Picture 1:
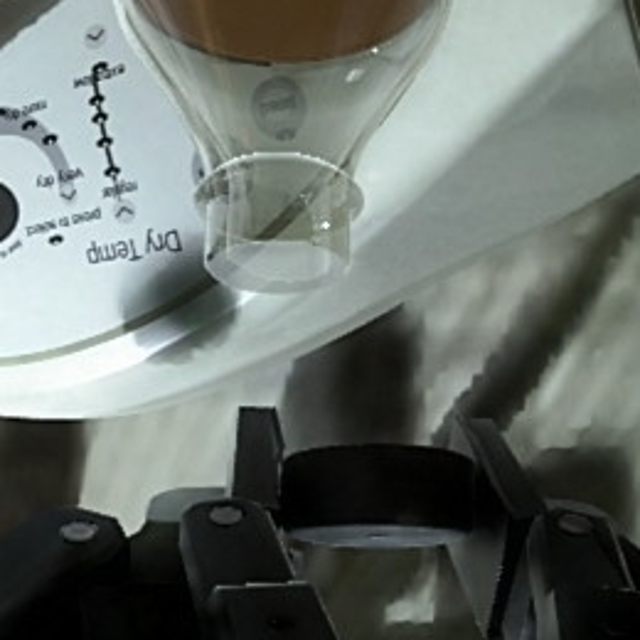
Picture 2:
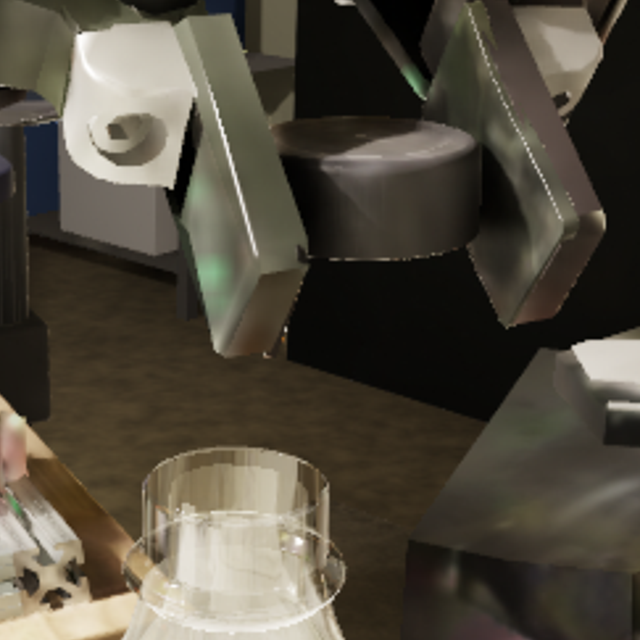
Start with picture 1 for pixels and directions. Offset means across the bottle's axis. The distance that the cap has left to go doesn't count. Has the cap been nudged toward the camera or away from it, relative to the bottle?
Away from it

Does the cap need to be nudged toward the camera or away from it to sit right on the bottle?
Toward it

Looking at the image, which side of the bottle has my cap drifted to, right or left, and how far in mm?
Right, 16.2 mm

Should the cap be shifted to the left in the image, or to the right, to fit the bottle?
It should be shifted to the left.
